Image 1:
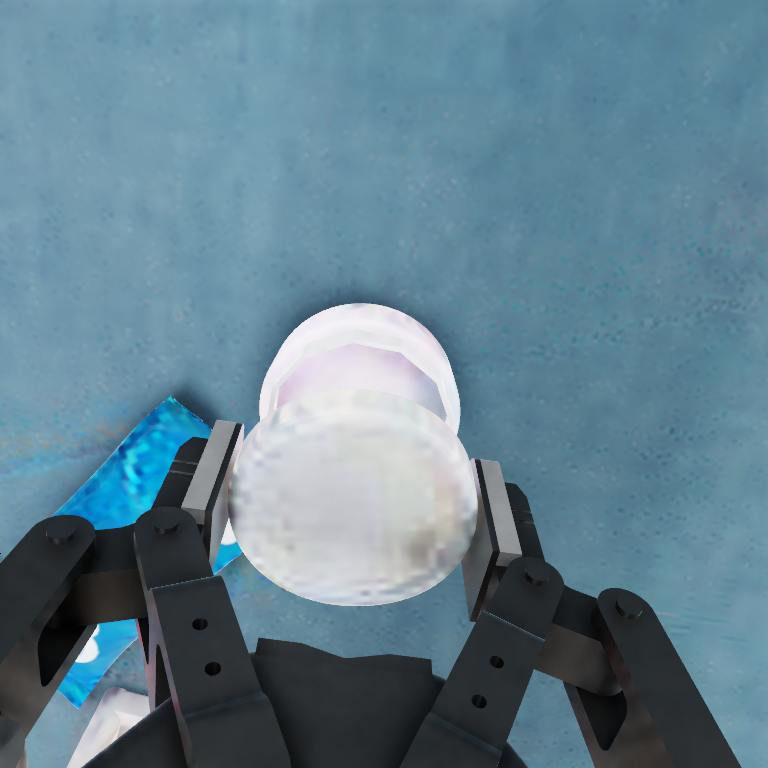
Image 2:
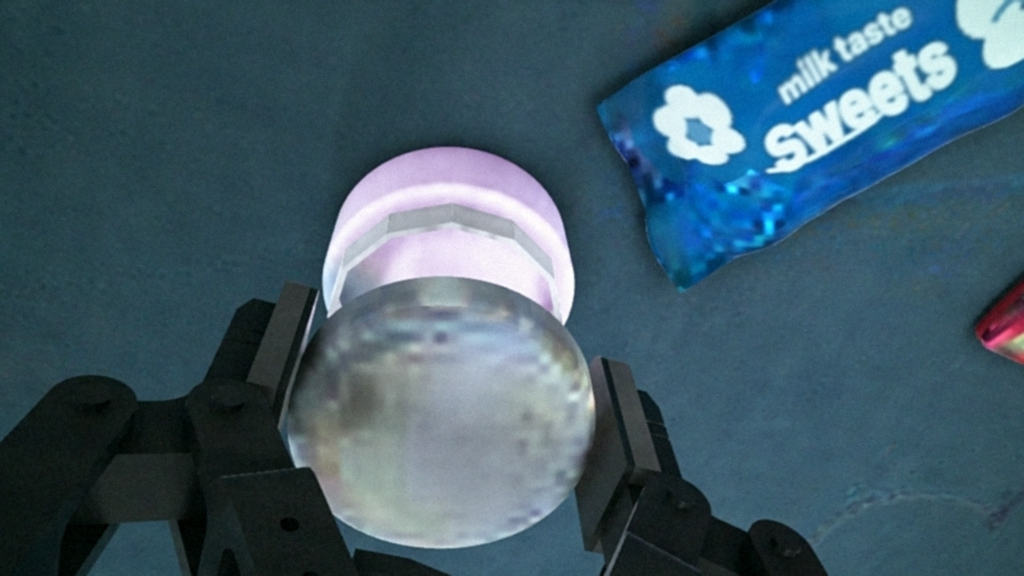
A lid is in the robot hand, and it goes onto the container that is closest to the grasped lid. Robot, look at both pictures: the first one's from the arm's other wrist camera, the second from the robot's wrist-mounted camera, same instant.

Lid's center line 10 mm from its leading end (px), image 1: (352, 519)
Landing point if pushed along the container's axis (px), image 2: (446, 312)
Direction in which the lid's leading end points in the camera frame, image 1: [0.01, -0.49, 0.87]
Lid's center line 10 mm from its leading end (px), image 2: (443, 437)
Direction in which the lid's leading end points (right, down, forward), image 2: [-0.05, -0.50, 0.87]

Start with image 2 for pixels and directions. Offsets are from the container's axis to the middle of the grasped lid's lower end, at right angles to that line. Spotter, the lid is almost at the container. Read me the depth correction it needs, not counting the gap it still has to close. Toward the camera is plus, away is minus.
-3.0 mm

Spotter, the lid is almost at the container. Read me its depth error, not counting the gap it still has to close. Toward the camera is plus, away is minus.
+3.0 mm
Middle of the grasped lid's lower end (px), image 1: (354, 492)
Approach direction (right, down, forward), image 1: [0.01, -0.38, 0.92]
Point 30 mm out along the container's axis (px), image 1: (353, 481)
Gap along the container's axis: 30.4 mm
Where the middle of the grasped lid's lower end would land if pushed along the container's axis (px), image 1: (360, 437)
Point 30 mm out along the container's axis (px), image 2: (443, 414)

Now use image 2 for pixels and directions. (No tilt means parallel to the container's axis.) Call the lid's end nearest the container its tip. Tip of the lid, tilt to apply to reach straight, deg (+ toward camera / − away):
7°

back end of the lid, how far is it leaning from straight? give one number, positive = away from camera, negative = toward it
-7°
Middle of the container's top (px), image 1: (359, 427)
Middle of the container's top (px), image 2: (446, 322)
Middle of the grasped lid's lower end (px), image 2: (443, 405)

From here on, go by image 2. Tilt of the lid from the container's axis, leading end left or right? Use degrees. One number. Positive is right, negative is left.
0

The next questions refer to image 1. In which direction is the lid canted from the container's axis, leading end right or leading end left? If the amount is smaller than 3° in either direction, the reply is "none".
none

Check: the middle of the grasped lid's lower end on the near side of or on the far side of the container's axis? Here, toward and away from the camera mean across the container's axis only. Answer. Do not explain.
Far side
